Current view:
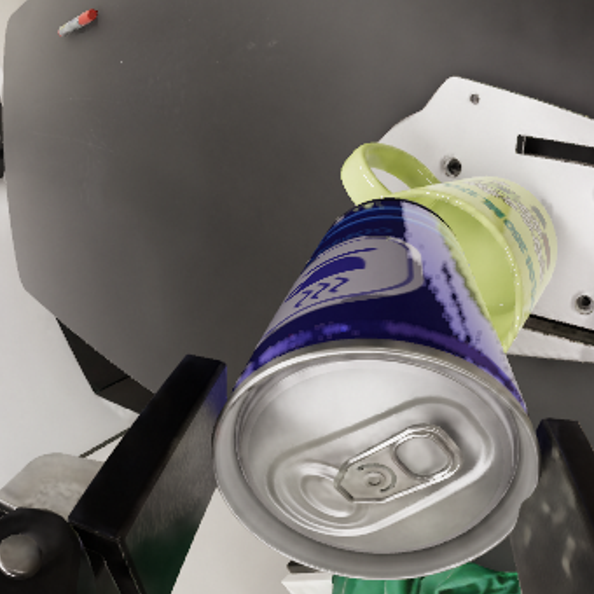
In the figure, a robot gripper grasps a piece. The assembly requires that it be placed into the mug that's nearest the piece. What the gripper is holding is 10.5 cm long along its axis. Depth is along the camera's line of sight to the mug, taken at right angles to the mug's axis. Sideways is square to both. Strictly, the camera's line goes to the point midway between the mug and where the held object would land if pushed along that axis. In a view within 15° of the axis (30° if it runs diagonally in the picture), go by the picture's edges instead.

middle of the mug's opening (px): (422, 292)
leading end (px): (390, 269)
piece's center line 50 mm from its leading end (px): (385, 333)
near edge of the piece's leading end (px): (447, 223)
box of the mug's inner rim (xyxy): [342, 196, 515, 377]
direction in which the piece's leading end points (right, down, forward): [0.01, -0.34, 0.94]
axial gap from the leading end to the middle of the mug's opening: 27.5 mm
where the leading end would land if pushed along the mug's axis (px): (423, 252)
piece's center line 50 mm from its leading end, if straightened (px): (299, 316)

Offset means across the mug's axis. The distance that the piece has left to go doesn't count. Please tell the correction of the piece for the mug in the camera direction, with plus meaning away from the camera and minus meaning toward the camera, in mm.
+10.2 mm

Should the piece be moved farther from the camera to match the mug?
Yes

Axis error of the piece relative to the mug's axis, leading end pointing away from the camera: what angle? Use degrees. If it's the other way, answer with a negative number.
+21.5

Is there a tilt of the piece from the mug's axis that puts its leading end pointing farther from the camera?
yes

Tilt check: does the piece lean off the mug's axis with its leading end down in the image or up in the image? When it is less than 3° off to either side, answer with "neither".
up

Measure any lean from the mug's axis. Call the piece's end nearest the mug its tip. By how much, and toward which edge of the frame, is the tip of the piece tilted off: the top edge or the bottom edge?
17.8° toward the top edge
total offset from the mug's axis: 17.3 mm
